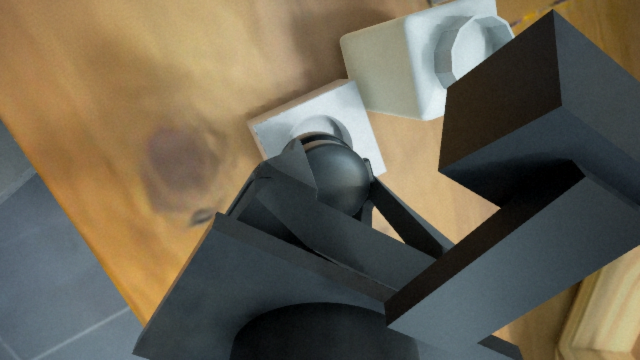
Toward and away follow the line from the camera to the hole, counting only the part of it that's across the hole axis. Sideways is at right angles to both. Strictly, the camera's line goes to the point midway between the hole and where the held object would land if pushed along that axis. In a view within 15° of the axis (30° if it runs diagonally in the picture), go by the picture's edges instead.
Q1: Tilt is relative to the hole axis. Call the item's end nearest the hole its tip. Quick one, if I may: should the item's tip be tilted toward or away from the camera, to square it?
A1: Toward

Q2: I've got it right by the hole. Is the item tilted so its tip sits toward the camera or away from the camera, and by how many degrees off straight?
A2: Tip away from the camera, 2.9°

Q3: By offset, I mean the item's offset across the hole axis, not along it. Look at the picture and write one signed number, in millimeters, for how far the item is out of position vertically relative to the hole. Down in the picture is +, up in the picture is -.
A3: +11.1 mm

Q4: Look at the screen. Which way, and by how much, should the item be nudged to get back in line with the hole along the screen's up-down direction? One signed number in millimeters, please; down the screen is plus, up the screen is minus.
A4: -11.1 mm

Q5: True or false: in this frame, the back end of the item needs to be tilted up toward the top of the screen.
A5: True

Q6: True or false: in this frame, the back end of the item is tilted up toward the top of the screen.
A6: False

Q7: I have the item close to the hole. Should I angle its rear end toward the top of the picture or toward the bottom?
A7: Top

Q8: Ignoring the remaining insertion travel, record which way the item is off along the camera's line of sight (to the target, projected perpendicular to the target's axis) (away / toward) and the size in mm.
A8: Toward, 7.8 mm

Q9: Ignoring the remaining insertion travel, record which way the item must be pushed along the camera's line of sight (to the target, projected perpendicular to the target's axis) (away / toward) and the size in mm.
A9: Away, 7.8 mm

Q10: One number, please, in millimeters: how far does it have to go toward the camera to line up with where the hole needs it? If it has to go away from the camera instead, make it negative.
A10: -7.8 mm
